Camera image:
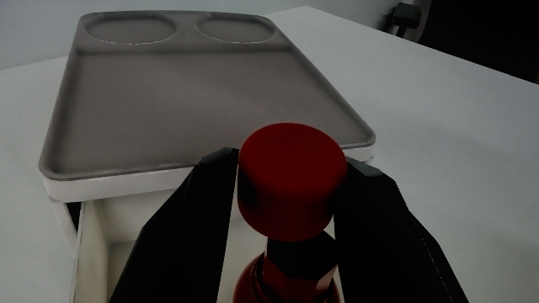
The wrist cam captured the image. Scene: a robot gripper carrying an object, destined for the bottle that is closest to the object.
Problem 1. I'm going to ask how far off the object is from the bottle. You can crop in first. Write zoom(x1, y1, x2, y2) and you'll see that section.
zoom(180, 113, 370, 303)
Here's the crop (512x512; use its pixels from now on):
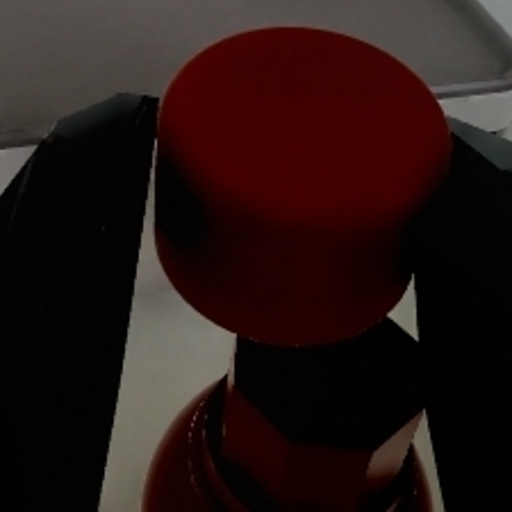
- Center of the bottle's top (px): [329, 361]
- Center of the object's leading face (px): [284, 233]
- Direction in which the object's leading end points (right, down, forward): [-0.08, 0.72, 0.69]
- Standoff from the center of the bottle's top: 16.8 mm
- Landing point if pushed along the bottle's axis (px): [266, 324]
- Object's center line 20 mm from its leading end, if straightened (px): [312, 98]
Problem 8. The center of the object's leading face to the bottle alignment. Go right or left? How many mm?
Right, 8.8 mm
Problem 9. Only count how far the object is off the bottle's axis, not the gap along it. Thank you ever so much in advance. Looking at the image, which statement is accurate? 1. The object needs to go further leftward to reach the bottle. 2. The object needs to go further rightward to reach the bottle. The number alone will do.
2
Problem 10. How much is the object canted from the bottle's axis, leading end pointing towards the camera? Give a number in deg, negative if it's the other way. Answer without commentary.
-6
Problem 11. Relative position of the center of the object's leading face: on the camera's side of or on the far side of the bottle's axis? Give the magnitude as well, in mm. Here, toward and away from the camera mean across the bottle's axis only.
Far side, 2.9 mm
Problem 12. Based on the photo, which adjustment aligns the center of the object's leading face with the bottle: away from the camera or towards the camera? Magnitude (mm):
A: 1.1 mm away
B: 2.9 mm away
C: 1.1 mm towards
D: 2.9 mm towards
D
